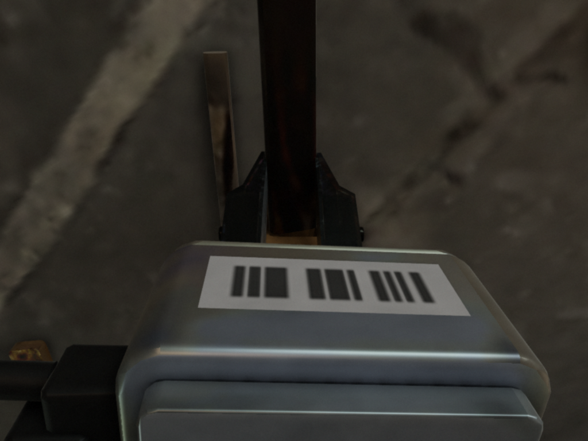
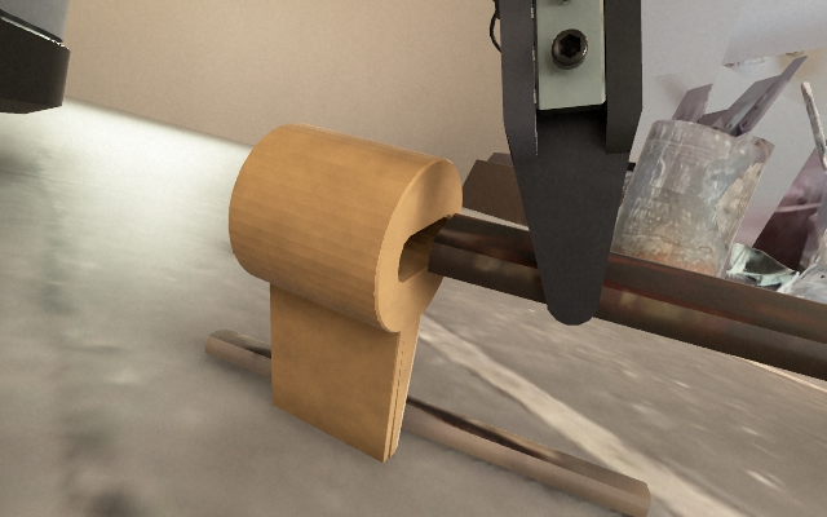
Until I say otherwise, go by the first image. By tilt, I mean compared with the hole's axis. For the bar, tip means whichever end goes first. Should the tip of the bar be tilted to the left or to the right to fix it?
The tip should be tilted to the left.
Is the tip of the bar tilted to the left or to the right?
The tip is tilted to the right.
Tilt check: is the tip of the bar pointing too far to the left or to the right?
right
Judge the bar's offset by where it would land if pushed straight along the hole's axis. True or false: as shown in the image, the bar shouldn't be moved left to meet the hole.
True
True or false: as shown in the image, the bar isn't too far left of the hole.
False
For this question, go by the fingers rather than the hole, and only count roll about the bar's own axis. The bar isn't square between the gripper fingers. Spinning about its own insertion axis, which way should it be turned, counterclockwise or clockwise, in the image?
clockwise
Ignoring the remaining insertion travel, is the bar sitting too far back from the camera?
No.
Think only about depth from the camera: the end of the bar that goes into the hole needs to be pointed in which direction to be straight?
Toward the camera
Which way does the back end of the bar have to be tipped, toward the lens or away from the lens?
Away from the lens
